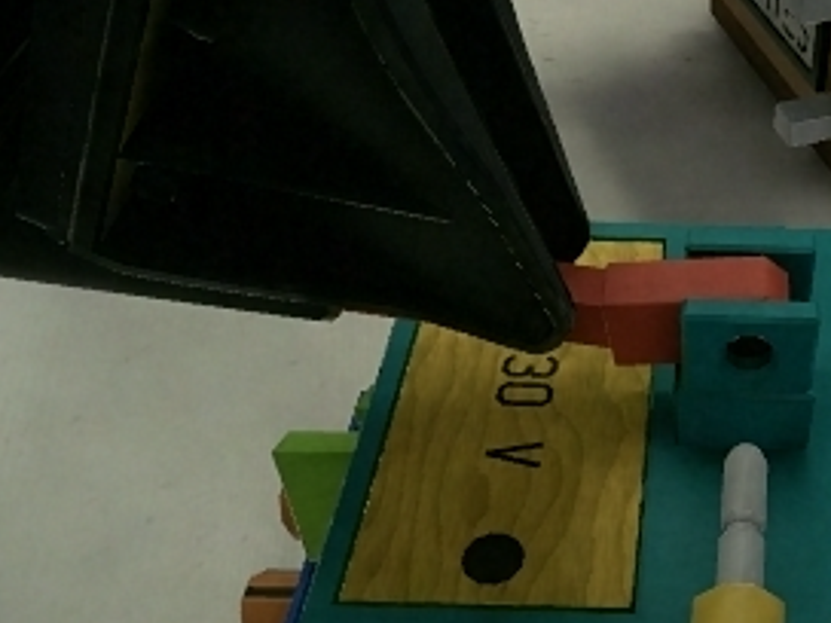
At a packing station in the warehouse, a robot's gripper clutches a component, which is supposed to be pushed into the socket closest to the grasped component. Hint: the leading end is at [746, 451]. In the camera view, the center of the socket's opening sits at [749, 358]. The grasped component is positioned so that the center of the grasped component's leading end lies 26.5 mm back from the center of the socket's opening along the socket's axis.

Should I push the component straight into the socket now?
Not yet. Shift the component 2.1 mm away from the camera. Then guide it straight in.
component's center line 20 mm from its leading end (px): [742, 537]
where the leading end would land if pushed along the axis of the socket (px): [749, 351]
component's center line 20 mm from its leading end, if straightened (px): [744, 539]
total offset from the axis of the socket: 2.1 mm
